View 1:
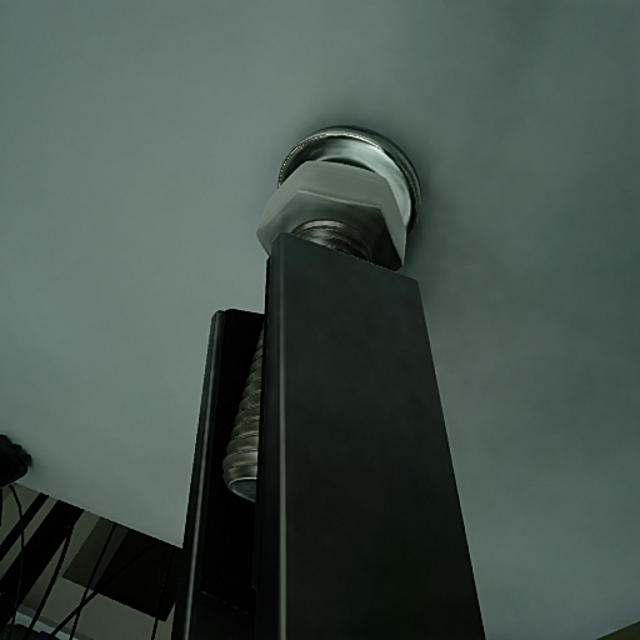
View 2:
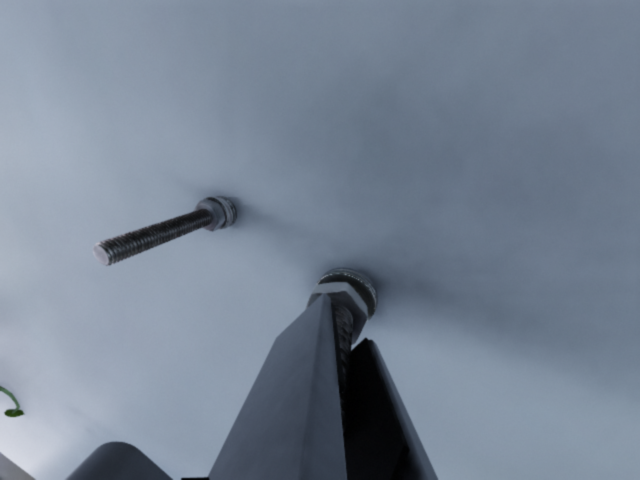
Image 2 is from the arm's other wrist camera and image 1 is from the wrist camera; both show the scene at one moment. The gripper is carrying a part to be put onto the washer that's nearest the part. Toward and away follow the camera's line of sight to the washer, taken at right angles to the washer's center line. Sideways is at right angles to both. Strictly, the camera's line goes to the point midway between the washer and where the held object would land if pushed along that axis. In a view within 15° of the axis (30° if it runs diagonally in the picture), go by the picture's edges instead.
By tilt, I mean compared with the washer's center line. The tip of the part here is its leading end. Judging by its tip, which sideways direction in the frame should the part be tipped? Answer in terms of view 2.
Right
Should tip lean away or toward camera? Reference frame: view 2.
toward
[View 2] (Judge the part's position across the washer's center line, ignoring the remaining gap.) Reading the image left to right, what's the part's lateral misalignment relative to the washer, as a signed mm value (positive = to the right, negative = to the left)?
-2 mm
